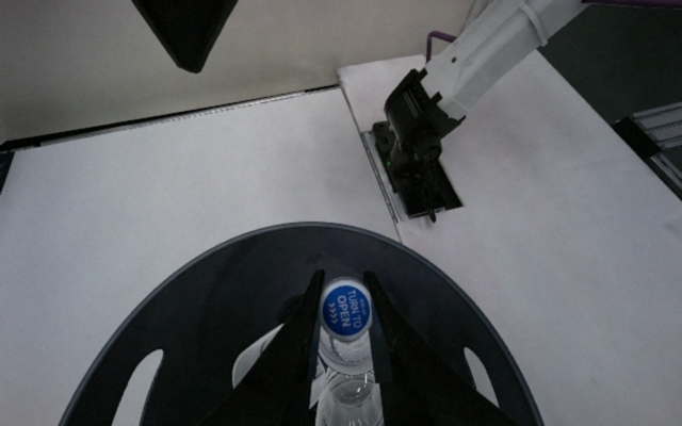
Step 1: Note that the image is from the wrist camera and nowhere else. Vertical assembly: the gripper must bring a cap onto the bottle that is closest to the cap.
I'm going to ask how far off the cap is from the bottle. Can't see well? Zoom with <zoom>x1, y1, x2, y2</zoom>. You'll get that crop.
<zoom>230, 220, 430, 420</zoom>
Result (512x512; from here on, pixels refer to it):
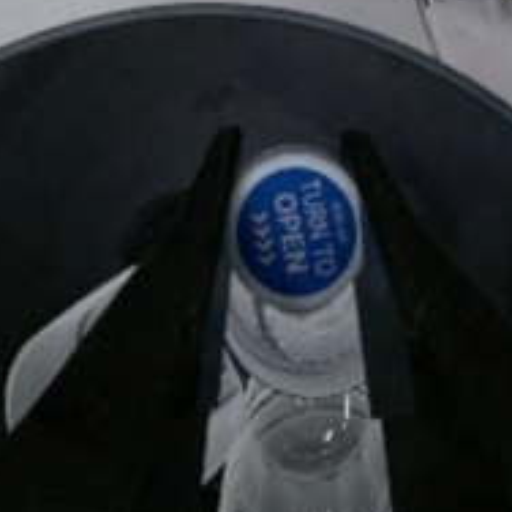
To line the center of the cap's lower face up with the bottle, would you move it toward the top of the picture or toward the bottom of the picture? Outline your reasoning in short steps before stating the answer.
Leading end at (293, 214), bottle at (319, 305)
Gap along the axis ≈ 7.0 mm
Pushed straight on, it lands at (293, 214)
Its miss has a component of 91.1 px toward the top of the picture
Scale that way ≈ 4.73 px/mm
Offset = 91.1 / 4.73 = 19.3 mm
Answer: Down
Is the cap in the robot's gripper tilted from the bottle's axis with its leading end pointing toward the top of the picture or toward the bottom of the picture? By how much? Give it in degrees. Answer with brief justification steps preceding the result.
Leading end at (293, 214)
10 mm back along its center line: (295, 223)
If it were straight, that would be at (294, 214)
The difference has a component of 9.0 px toward the bottom of the picture
At about 5.1 px/mm, that's 9.0 / 5.1 = 1.8 mm
Its rear end leans asin(1.8 / 10) = 10° that way, so its leading end points toward the top of the picture
Answer: 10° up
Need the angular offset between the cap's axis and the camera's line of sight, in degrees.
11
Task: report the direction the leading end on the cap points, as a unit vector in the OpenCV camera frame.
[-0.02, 0.21, 0.98]
